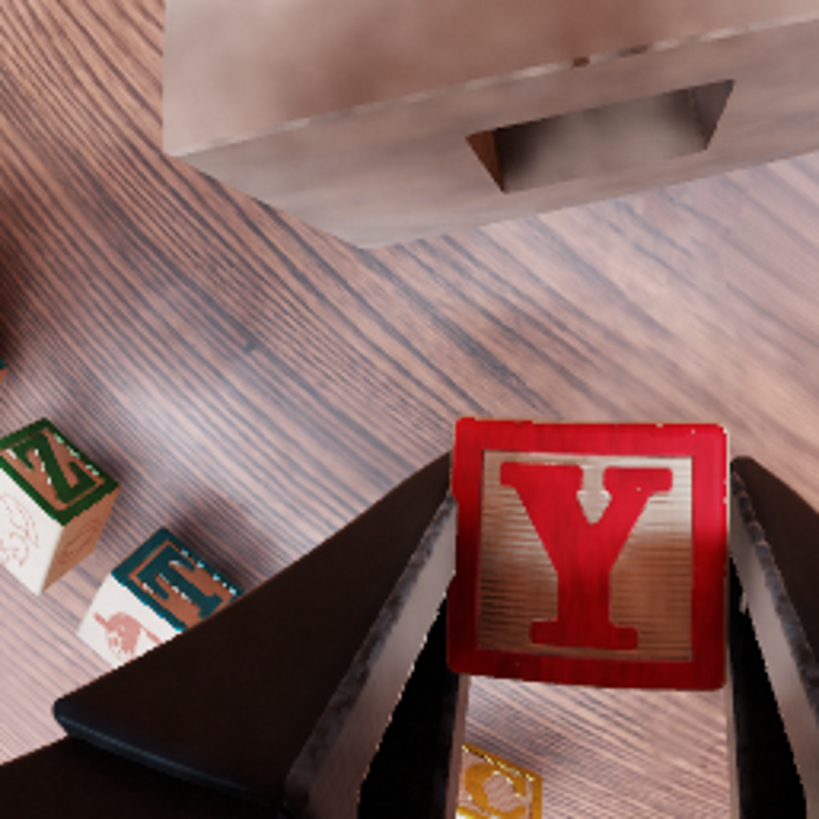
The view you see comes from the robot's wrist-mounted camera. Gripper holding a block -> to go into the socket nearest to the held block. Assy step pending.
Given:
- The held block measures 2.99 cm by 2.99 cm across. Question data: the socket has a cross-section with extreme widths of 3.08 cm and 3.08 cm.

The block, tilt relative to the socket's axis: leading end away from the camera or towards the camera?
away
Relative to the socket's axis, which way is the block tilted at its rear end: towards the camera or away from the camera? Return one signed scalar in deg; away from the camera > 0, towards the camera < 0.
-8
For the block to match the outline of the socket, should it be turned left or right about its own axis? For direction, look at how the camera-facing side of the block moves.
right
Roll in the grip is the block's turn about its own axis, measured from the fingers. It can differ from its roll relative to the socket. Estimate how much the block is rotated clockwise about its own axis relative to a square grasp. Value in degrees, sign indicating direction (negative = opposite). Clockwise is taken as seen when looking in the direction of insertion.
-7
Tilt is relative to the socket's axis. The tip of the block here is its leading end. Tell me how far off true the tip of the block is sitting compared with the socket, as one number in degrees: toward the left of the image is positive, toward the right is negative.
-14°
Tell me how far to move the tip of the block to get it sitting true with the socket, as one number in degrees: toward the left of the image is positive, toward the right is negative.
14°
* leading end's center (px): (605, 425)
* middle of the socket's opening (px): (603, 144)
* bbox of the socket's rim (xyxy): [463, 77, 737, 194]
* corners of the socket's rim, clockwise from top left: (463, 135), (737, 77), (706, 150), (503, 194)
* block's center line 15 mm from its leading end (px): (603, 543)
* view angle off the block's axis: 88°
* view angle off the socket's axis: 74°
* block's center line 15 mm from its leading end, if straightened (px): (632, 538)
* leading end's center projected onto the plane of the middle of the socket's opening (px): (547, 161)
